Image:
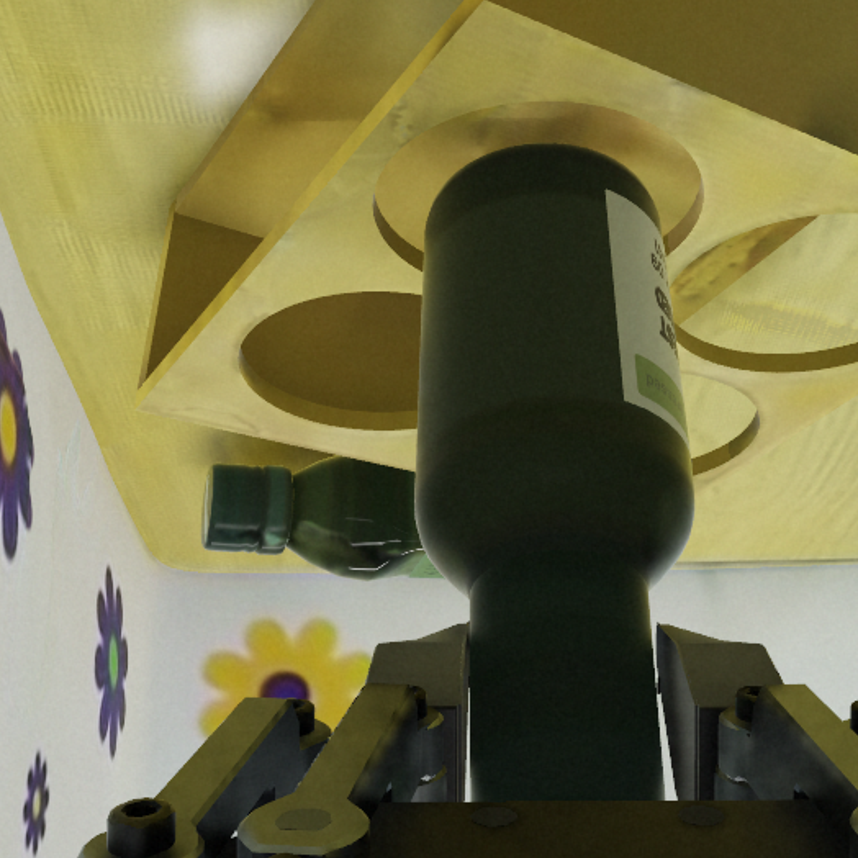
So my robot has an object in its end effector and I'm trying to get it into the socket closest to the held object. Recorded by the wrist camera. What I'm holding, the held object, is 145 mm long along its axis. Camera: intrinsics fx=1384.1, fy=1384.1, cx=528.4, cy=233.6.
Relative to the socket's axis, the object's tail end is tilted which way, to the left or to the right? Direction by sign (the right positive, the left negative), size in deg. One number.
0
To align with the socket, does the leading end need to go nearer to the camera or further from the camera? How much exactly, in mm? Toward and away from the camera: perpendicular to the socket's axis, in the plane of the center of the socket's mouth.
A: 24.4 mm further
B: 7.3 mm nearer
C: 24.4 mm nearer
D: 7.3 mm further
D
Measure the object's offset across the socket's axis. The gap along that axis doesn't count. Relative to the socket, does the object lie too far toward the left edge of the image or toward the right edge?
It lies too far toward the right edge.
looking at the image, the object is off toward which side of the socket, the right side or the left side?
the right side
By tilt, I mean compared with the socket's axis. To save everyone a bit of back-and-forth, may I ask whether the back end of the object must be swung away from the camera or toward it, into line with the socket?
Away
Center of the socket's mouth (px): [538, 208]
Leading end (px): [542, 216]
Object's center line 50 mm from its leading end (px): [550, 418]
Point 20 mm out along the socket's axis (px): [542, 289]
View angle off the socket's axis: 54 degrees
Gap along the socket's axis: 7.4 mm
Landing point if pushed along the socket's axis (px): [540, 187]
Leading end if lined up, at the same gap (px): [540, 237]
